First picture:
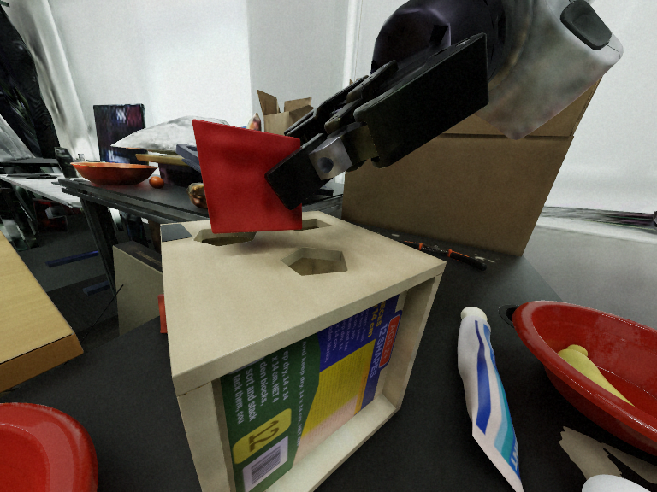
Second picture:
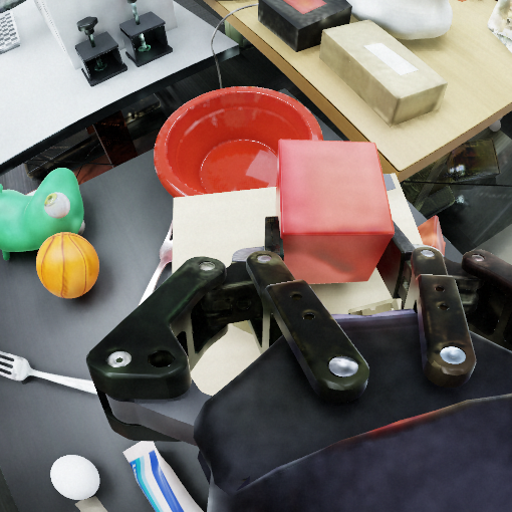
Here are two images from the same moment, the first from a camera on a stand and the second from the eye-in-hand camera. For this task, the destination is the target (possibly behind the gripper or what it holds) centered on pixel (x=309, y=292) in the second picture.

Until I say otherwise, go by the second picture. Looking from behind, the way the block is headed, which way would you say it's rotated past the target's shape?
Clockwise.
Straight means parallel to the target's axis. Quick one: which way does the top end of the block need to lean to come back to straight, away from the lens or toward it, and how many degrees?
Away from the lens, 3°
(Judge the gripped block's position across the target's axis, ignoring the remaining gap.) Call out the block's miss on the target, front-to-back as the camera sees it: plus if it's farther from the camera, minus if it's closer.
+23.6 mm
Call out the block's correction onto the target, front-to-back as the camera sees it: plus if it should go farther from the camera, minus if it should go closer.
-23.6 mm
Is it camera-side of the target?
No.
